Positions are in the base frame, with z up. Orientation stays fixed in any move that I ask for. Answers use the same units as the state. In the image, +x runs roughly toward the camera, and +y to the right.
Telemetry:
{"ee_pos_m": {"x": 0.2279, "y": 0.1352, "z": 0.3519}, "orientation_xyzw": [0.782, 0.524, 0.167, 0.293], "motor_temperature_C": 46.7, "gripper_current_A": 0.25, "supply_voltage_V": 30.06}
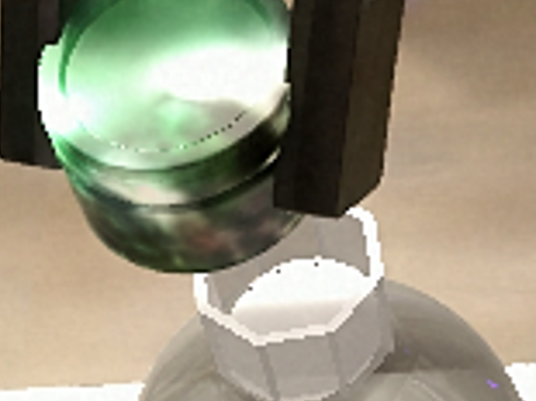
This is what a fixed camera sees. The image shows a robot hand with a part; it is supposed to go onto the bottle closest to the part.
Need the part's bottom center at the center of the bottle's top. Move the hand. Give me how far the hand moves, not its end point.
{"x": 0.0054, "y": 0.0077, "z": -0.0142}
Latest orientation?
[0.782, 0.524, 0.167, 0.293]
